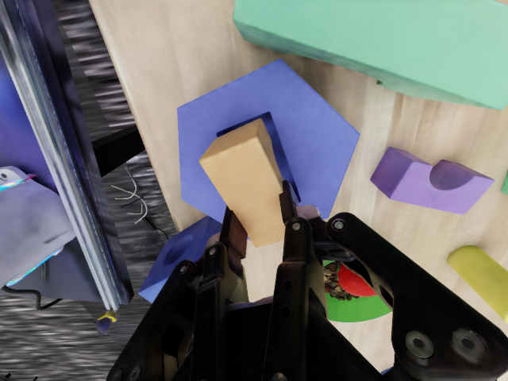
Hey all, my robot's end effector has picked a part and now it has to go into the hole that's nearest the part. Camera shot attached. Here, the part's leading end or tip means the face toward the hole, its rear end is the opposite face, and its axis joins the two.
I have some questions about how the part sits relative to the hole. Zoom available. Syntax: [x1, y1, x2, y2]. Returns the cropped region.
[150, 60, 350, 260]
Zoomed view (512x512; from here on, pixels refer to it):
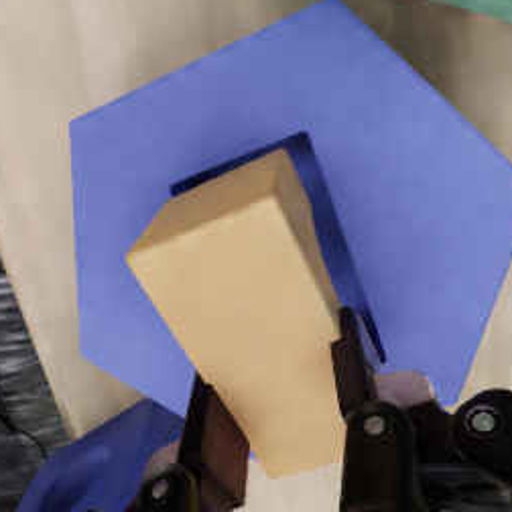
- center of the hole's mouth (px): (287, 281)
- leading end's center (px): (281, 286)
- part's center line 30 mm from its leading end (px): (272, 339)
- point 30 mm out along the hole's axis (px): (287, 326)
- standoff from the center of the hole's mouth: 6.1 mm
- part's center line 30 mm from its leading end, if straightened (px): (280, 334)
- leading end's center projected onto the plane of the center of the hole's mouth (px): (281, 278)
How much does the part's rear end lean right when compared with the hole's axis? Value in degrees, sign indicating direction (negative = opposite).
-4
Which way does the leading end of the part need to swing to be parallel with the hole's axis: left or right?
left
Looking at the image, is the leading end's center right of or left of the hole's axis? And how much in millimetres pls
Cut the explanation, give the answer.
left, 1.9 mm
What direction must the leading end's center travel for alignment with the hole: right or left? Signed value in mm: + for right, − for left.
1.9
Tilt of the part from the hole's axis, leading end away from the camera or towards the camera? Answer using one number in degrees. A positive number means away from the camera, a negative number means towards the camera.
-3
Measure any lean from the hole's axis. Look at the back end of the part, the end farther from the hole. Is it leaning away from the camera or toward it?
Away
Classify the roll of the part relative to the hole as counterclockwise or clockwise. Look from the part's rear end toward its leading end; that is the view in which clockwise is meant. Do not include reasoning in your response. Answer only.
counterclockwise
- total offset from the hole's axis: 2.1 mm
